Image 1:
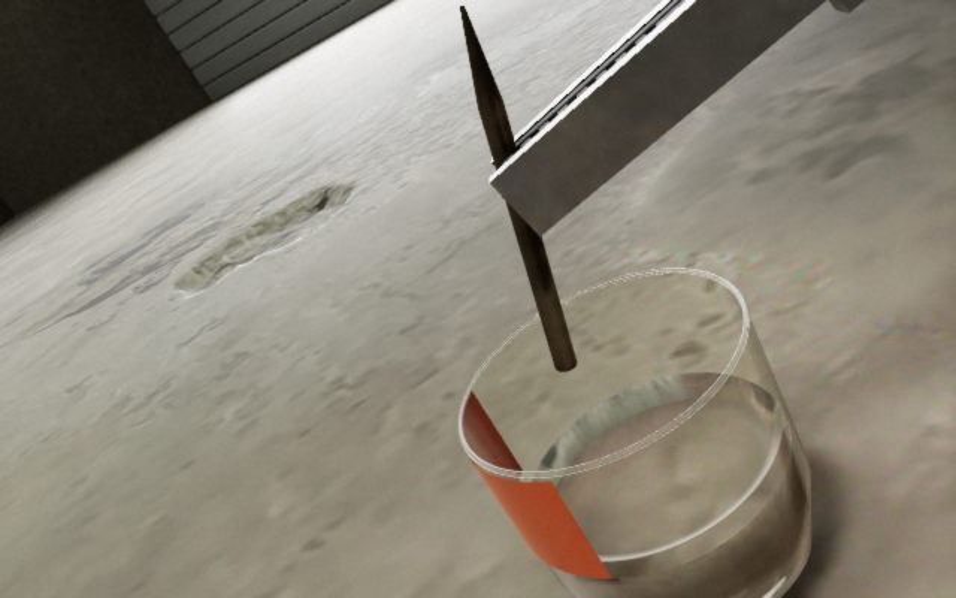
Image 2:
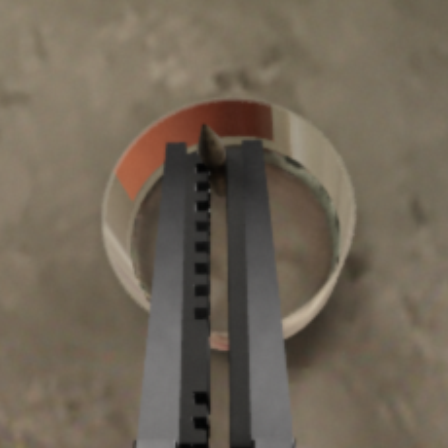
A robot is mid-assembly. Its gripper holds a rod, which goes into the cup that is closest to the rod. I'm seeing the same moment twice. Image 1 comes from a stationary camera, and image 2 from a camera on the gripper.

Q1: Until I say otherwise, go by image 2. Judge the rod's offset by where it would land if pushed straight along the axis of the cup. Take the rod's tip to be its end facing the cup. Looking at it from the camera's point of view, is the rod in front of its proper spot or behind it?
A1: behind
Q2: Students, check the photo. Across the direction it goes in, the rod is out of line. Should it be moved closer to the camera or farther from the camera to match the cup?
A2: Closer
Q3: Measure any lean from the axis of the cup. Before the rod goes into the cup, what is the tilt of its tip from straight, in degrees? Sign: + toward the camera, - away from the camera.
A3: -12°
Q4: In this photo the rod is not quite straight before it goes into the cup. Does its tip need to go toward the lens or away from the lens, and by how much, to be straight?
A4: Toward the lens, 12°
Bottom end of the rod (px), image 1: (566, 366)
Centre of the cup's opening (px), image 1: (593, 359)
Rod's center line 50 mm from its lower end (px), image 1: (492, 110)
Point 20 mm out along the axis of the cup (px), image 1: (546, 274)
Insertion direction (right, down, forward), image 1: [0.47, 0.79, 0.39]
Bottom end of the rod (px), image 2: (223, 188)
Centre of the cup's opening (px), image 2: (226, 210)
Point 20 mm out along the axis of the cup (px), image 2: (218, 181)
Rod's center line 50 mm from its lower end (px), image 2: (211, 148)
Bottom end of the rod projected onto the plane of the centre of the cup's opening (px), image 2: (223, 190)
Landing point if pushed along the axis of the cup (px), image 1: (569, 372)
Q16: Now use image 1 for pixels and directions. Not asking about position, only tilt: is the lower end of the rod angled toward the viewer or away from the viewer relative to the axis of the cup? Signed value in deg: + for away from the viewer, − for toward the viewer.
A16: 0
